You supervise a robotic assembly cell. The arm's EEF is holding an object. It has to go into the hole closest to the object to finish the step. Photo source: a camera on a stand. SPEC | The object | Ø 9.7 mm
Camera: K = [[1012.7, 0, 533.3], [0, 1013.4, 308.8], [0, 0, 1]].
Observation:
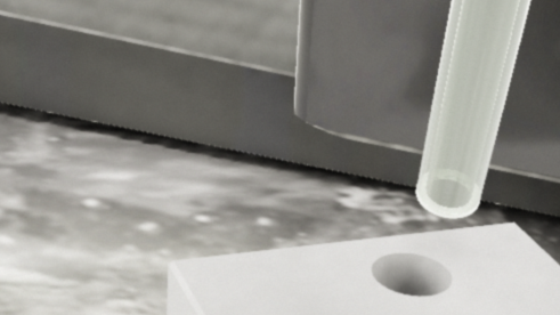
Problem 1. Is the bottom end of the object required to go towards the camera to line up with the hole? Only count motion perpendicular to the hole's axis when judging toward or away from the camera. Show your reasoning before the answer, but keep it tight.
Leading end at (448, 195), hole at (412, 274)
Gap along the axis ≈ 10.6 mm
Pushed straight in, it lands at (437, 255)
Its miss has a component of 22.8 px away from the camera
Scale that way ≈ 3.27 px/mm
Offset = 22.8 / 3.27 = 7.0 mm
So: yes

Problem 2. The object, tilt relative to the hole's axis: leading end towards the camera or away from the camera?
away

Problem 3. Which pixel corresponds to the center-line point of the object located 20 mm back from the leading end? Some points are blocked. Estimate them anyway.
(471, 90)

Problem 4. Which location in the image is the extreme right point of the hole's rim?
(452, 281)

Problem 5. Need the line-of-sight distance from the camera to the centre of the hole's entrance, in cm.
15.4 cm

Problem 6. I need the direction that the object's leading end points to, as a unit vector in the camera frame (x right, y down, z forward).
[-0.22, 0.63, 0.74]

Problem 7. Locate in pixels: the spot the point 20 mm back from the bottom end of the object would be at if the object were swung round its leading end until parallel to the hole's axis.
(471, 69)
